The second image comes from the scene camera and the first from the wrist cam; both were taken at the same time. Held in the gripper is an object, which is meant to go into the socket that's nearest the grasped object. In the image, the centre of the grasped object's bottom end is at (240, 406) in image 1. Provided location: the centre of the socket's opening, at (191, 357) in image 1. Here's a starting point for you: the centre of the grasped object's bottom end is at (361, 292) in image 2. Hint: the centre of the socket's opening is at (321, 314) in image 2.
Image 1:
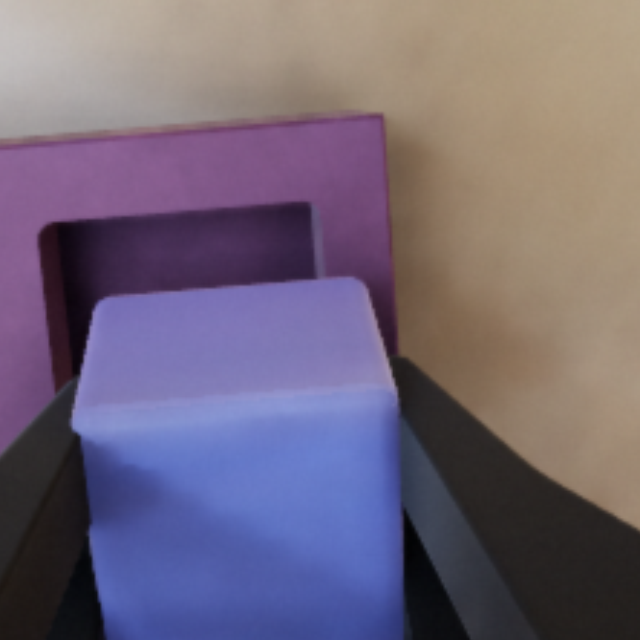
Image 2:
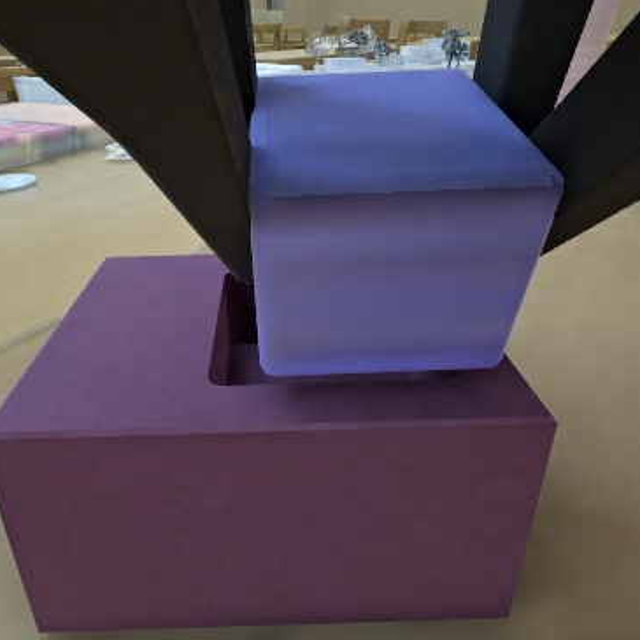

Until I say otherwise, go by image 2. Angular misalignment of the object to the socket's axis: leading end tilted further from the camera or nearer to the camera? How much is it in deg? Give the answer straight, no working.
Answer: 15° further

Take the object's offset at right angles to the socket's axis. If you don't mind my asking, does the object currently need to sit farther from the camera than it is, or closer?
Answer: farther

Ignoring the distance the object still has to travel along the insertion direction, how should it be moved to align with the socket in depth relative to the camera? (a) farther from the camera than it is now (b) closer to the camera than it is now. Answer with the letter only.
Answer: a

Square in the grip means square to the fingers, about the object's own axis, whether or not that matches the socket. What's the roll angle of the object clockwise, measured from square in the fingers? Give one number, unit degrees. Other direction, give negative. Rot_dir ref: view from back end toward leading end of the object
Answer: -1

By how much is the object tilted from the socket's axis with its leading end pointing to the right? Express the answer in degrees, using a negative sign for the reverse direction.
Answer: -1

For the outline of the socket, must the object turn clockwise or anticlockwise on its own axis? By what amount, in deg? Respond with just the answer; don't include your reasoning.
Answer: 0°

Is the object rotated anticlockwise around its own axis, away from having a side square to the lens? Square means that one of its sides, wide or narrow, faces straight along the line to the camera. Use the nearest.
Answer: yes

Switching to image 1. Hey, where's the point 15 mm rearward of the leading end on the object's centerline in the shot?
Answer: (244, 482)

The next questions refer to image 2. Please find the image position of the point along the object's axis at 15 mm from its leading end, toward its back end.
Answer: (370, 201)

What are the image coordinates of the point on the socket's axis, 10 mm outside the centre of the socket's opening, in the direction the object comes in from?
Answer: (322, 255)

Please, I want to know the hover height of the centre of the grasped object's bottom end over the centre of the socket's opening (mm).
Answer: 6.1

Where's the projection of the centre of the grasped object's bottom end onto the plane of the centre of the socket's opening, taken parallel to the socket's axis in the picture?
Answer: (359, 329)

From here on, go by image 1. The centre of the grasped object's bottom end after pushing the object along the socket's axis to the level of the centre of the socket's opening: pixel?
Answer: (239, 393)
